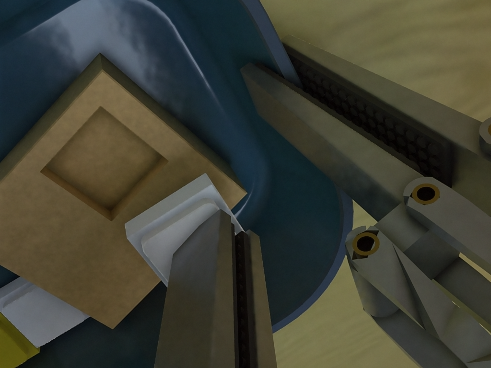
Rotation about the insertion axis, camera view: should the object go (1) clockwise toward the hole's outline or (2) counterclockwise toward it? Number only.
2
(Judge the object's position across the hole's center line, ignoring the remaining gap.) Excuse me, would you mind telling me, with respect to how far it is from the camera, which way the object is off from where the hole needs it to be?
Too far from the camera
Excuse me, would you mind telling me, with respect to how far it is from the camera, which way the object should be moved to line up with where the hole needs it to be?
Nearer the camera
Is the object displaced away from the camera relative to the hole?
Yes
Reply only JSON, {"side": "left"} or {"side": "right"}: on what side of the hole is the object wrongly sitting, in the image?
{"side": "right"}
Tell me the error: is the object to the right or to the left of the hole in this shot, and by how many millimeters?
To the right, 22.9 millimeters
